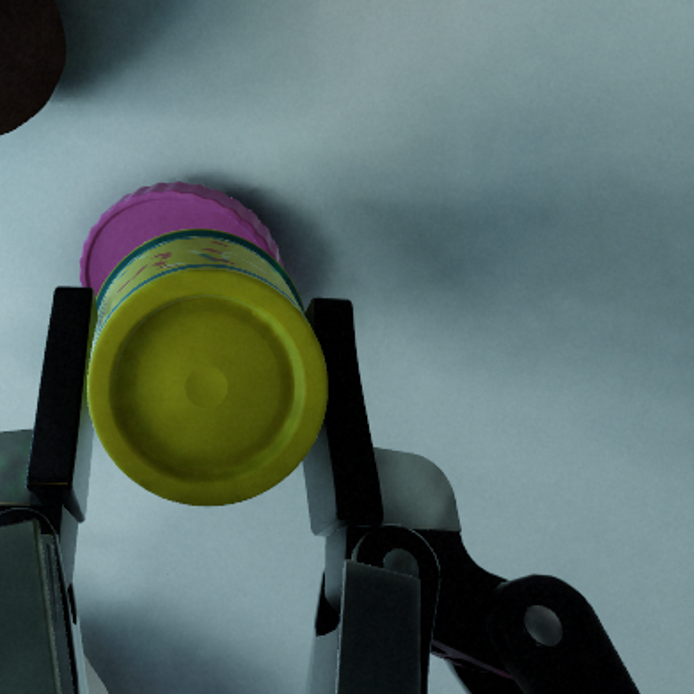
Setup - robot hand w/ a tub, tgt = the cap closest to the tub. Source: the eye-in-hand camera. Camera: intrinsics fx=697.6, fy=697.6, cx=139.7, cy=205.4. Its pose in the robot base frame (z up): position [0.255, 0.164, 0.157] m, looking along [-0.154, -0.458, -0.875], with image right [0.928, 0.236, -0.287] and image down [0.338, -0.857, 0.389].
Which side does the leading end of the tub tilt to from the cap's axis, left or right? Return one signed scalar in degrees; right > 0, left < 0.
-4

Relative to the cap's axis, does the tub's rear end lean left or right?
Right

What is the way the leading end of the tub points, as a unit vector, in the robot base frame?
[-0.11, -0.45, -0.89]

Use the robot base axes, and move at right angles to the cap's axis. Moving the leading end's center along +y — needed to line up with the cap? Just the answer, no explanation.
No

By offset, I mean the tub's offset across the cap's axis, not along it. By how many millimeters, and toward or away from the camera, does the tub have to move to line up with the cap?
5.0 mm away from the camera.

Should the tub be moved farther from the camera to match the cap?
Yes

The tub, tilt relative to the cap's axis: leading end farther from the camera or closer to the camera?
Farther

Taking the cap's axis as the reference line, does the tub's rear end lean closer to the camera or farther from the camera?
Closer

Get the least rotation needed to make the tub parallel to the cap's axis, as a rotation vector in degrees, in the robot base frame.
[27, -7, 0]
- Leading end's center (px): (196, 333)
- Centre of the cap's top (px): (177, 284)
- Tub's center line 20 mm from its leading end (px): (200, 352)
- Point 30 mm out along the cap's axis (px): (144, 352)
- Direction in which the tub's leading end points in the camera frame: [0.05, 0.00, 1.00]
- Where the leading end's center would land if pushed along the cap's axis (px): (216, 283)
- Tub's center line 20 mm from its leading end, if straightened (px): (174, 389)
